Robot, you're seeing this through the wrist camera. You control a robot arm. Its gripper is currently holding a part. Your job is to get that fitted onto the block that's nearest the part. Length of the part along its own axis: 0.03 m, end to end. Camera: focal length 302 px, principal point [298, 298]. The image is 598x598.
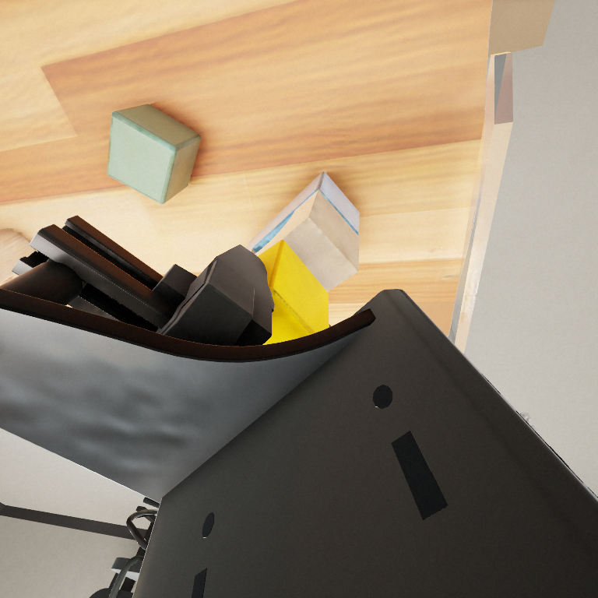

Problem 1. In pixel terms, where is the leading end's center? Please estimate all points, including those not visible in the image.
[277, 285]

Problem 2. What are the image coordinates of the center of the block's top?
[280, 285]

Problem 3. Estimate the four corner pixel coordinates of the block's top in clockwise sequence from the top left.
[213, 297], [308, 216], [359, 271], [260, 335]

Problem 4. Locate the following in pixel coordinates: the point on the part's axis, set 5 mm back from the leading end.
[276, 293]

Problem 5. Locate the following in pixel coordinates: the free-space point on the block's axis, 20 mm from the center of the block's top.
[269, 316]

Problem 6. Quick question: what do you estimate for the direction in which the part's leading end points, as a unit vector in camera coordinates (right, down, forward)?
[0.07, -0.60, 0.80]

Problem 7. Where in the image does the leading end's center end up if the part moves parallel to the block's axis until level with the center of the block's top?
[284, 268]

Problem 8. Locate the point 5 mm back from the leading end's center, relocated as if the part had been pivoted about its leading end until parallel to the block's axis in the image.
[274, 293]

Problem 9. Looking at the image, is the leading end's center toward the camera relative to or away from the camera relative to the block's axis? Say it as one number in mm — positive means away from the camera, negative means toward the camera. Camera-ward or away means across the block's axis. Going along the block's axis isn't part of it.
-9.4

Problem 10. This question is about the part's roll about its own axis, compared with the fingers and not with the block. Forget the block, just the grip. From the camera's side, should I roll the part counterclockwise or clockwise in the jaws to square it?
counterclockwise

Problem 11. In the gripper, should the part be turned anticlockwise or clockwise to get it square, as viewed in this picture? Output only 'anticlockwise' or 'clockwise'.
anticlockwise

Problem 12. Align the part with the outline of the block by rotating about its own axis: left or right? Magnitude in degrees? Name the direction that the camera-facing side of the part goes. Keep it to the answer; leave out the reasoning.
7° left

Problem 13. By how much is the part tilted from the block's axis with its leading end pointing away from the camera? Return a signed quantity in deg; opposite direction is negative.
3

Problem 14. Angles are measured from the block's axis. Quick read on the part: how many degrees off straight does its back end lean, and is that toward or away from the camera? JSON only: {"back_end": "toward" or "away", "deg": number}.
{"back_end": "toward", "deg": 3}
